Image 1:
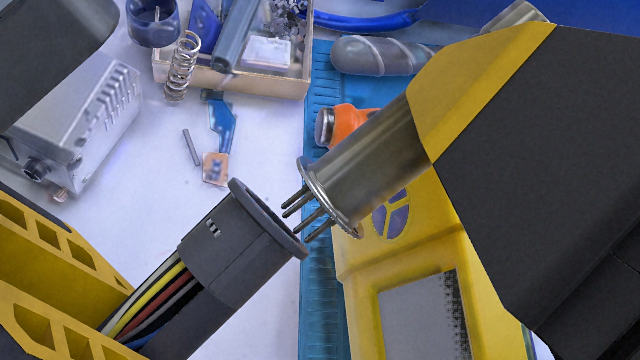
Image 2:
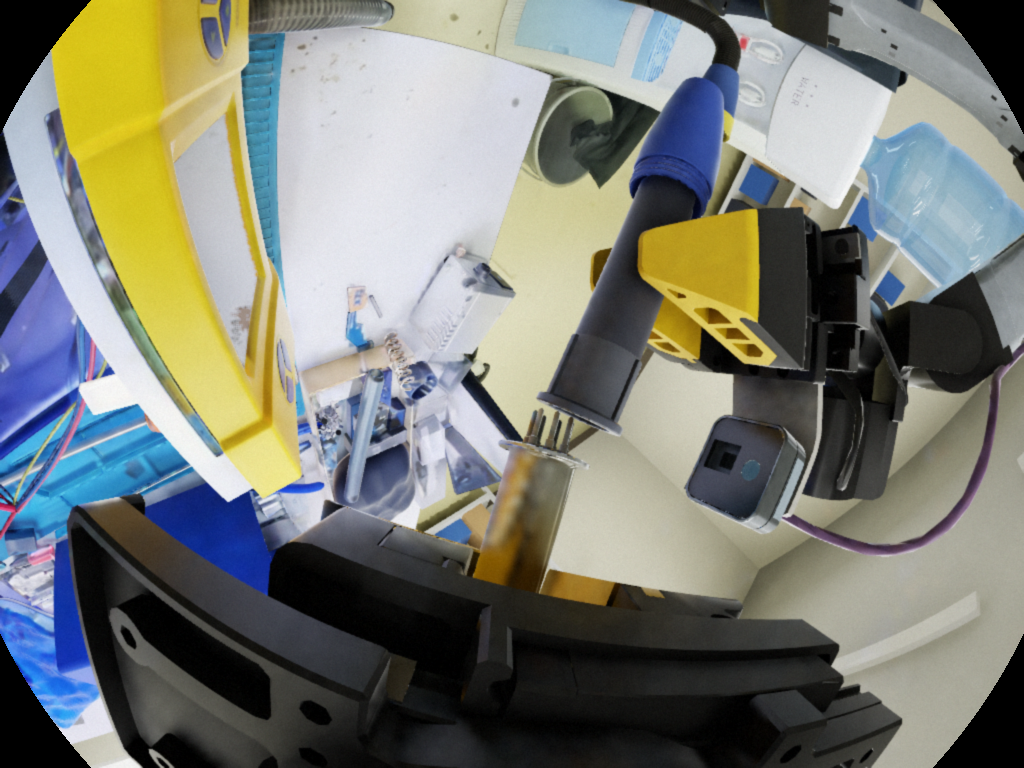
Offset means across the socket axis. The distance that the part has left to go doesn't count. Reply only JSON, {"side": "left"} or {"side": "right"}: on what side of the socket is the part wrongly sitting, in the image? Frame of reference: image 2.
{"side": "left"}
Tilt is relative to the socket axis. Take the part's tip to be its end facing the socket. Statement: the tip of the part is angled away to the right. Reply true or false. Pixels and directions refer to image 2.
false
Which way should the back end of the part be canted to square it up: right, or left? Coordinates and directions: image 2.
It should be canted left.
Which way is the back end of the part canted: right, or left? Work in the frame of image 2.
It's canted right.
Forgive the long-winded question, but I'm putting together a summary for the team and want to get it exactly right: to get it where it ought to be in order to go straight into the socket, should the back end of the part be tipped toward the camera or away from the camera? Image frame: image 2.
Away
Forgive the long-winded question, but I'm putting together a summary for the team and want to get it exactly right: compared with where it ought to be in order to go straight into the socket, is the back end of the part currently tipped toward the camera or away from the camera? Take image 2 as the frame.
Toward
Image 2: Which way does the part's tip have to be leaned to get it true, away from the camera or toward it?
Toward
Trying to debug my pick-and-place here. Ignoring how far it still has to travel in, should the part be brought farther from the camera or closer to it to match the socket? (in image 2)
Farther
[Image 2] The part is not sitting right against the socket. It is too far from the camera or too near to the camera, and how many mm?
Too near to the camera, by 4.2 mm.
